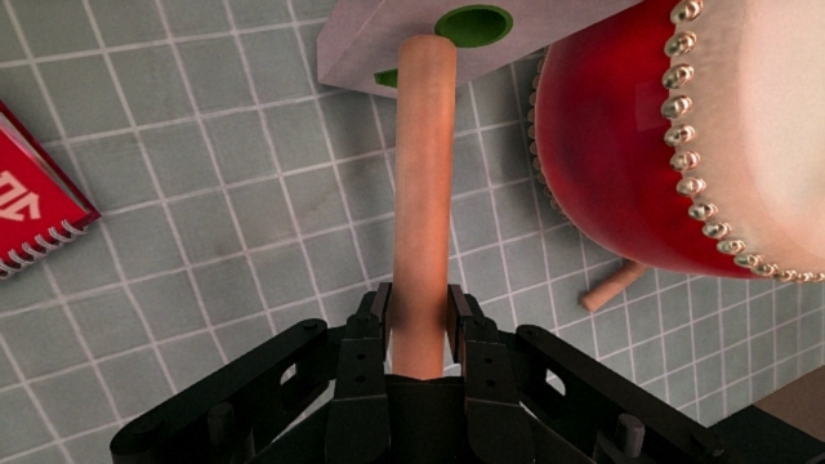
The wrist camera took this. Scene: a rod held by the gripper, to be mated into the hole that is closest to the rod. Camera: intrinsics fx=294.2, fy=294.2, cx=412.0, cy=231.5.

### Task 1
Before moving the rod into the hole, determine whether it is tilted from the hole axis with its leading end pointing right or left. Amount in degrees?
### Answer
right, 1°
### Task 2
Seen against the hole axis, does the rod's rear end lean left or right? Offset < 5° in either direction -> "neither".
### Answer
neither
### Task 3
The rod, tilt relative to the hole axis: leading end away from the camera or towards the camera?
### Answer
towards
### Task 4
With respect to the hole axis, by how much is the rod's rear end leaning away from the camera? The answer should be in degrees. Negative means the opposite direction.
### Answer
5
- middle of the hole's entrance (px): (472, 29)
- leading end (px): (427, 44)
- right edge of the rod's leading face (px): (455, 44)
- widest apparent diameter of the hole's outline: 66 px
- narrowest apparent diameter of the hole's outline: 35 px
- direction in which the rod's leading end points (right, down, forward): [0.02, -0.98, -0.21]
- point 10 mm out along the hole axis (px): (471, 54)
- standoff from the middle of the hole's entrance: 6.2 mm
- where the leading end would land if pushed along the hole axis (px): (427, 29)
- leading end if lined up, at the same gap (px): (472, 44)
